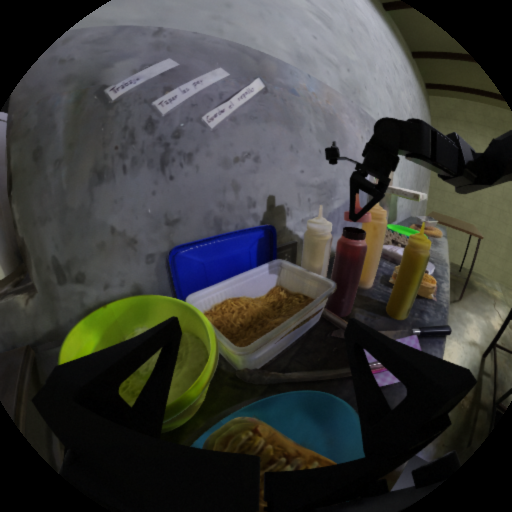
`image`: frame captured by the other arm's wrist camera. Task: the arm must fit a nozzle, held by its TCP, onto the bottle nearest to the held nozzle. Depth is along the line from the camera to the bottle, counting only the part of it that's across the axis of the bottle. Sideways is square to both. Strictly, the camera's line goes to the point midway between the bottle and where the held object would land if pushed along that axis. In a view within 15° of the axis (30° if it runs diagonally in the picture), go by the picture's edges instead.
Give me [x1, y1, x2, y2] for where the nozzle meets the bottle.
[290, 180, 390, 280]
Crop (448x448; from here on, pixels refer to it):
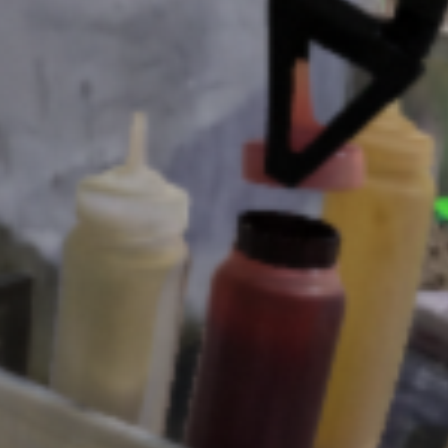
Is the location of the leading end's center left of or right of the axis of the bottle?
Right
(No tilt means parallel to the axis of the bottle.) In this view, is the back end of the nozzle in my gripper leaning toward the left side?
Yes
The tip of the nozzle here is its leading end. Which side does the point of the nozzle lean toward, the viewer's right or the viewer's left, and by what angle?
The viewer's right, 6°
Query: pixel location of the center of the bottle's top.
(288, 224)
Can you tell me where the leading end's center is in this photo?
(302, 182)
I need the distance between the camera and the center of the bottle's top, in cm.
42.9 cm
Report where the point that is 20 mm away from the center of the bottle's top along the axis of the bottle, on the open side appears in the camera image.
(294, 181)
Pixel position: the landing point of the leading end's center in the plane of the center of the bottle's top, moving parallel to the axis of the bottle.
(296, 228)
